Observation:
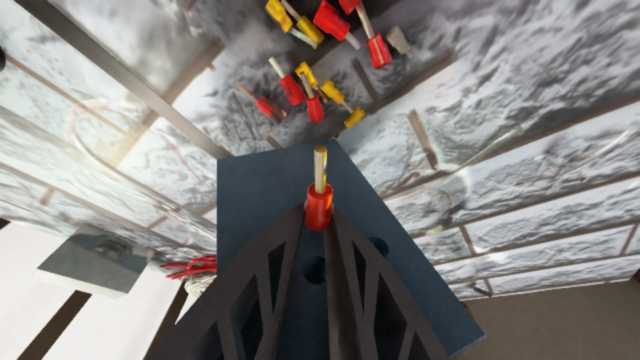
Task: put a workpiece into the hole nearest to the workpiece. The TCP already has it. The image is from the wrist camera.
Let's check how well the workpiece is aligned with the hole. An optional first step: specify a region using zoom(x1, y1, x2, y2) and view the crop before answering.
zoom(250, 100, 440, 290)
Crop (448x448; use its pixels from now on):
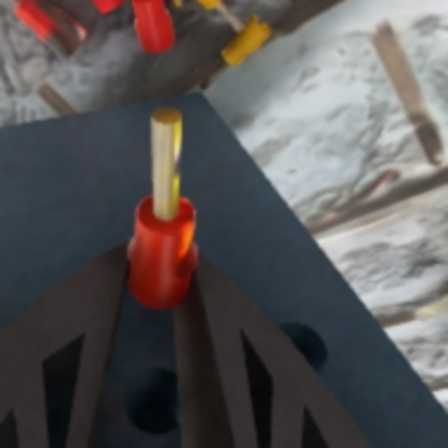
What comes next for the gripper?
Shift the workpiece 9.9 mm nearer to the camera. Then guide it straight in.
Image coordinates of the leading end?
(160, 282)
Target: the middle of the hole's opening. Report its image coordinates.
(156, 399)
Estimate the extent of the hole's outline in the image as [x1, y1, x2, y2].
[124, 367, 189, 434]
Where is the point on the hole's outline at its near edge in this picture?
(155, 434)
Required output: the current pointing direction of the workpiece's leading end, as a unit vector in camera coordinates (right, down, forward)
[-0.05, 0.72, 0.69]
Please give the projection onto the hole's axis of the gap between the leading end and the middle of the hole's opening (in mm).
21.5
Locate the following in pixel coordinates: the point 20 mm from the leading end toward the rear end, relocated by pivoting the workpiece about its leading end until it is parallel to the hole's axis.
(164, 193)
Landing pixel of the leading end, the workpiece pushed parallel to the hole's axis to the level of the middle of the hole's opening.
(158, 347)
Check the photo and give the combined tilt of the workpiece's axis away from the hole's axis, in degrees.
1
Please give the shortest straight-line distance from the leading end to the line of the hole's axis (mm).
9.9
